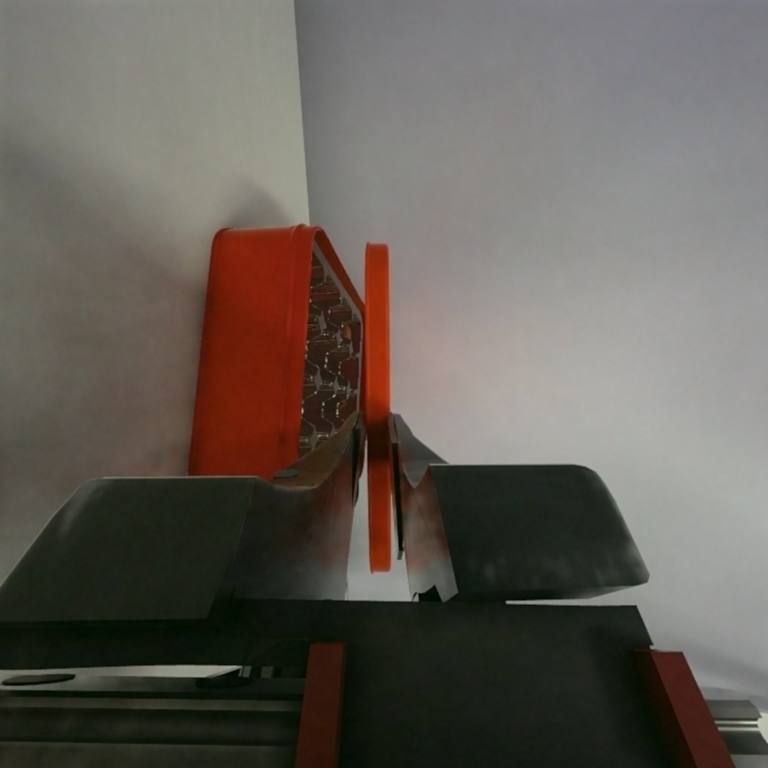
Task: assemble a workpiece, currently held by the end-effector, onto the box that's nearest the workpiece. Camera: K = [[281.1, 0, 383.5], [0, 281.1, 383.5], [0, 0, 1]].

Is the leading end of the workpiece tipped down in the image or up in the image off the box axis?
Down
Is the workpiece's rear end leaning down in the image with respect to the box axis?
No
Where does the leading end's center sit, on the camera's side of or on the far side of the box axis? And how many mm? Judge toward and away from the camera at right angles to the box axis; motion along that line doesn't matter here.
Hard to tell from this view: probably between 4.0 mm to the camera's side and 10.0 mm to the far side. I'd look again from closer, or from another side.
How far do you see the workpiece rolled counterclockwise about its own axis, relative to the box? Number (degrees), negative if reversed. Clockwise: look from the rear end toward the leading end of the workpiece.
+10
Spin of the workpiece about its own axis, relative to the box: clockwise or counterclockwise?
Counterclockwise
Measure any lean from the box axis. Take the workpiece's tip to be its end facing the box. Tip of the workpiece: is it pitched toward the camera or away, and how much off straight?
Toward, 7°
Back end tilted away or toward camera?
away
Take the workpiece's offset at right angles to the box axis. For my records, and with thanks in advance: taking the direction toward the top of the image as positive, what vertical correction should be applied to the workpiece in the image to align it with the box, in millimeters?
+7.3 mm
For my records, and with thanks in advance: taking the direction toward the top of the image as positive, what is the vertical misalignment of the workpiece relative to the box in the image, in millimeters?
-7.3 mm
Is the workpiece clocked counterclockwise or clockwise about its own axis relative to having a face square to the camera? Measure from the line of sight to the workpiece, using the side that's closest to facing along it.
Counterclockwise
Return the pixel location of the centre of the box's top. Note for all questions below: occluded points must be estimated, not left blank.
(347, 387)
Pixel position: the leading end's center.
(374, 397)
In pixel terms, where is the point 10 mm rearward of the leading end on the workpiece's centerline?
(386, 396)
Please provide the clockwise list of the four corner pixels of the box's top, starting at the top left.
(313, 207), (371, 317), (364, 474), (288, 557)
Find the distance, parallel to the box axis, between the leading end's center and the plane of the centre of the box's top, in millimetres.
23.7 mm
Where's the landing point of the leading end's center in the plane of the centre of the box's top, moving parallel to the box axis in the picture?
(346, 395)
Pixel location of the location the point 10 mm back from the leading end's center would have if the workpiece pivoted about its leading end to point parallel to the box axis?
(386, 397)
